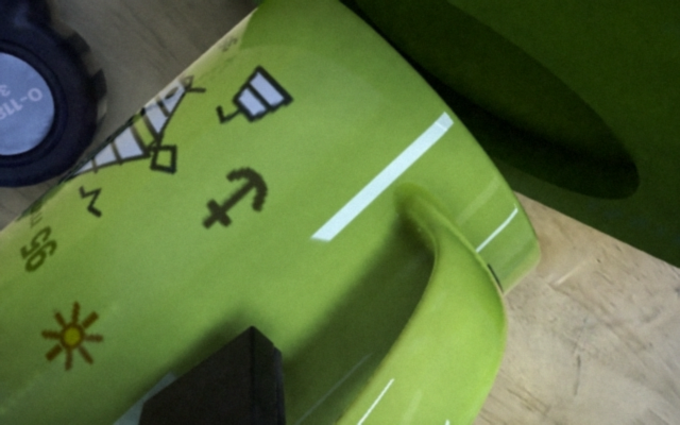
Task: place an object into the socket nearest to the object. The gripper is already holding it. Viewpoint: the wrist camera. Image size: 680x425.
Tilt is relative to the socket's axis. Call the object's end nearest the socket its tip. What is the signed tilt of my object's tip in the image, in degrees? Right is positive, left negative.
13°
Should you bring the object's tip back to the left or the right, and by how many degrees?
The left, 13°
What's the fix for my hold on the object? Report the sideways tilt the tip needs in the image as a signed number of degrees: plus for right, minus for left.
-13°
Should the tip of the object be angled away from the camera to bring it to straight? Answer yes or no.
no
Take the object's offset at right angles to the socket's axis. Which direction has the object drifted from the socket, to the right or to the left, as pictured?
It has drifted to the left.
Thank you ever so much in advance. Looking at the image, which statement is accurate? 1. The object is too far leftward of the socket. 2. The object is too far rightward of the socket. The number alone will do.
1
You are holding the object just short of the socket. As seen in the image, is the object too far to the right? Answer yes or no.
No
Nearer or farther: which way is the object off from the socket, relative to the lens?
Farther
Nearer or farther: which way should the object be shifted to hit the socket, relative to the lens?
Nearer
